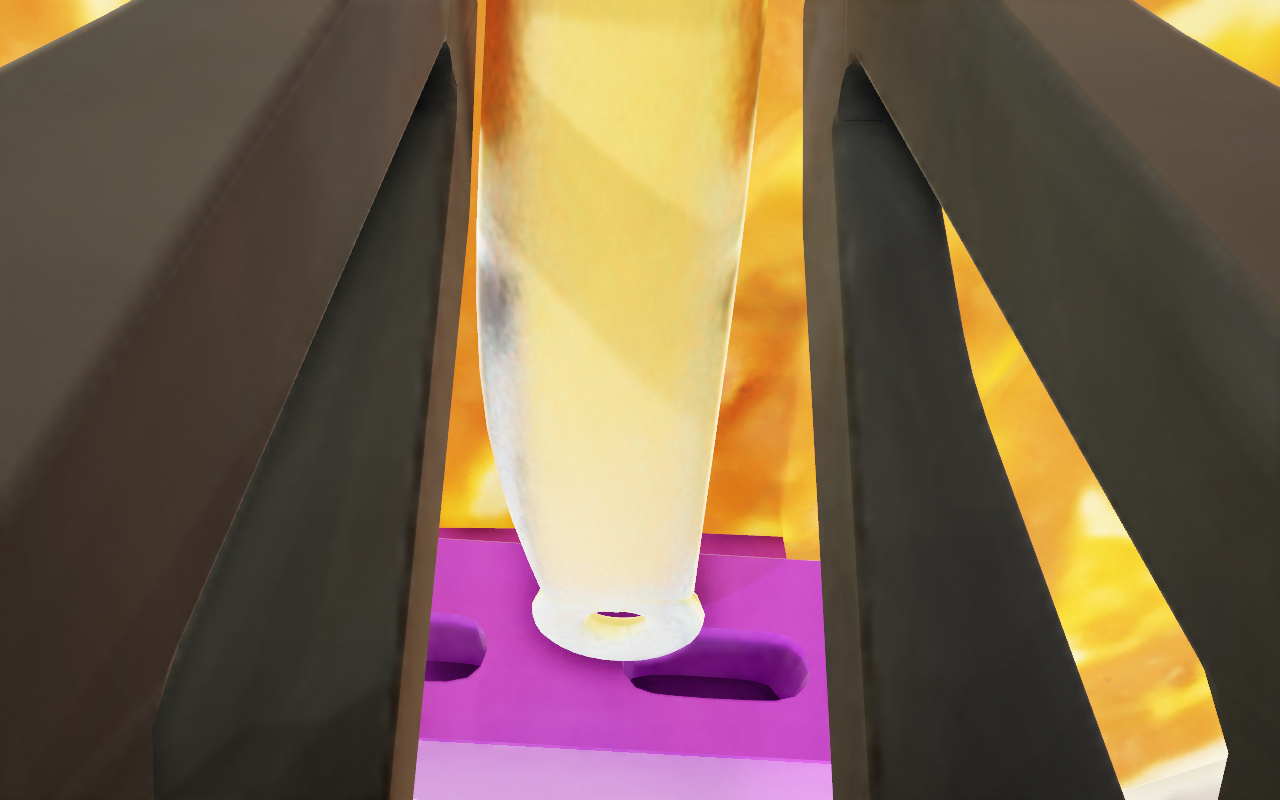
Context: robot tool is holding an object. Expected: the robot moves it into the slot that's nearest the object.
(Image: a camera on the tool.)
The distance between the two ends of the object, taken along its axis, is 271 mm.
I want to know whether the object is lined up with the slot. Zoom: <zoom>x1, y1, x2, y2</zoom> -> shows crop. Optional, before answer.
<zoom>360, 70, 1090, 800</zoom>
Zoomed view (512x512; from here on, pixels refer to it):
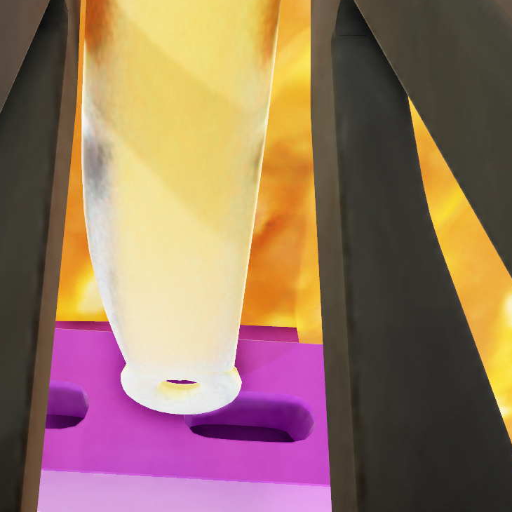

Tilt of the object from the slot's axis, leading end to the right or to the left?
Right

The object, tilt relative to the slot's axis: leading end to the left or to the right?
Right

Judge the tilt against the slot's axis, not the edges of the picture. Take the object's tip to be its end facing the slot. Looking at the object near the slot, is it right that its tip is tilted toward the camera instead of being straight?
Yes

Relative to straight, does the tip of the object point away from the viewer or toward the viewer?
toward

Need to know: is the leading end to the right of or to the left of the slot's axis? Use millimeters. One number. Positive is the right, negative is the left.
-14
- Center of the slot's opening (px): (249, 415)
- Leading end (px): (180, 407)
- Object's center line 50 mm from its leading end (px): (183, 250)
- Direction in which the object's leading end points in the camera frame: [-0.02, 0.63, 0.77]
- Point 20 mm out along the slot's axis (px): (260, 381)
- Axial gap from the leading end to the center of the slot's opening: 3 mm
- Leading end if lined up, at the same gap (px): (251, 410)
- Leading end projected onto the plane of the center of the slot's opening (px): (180, 412)
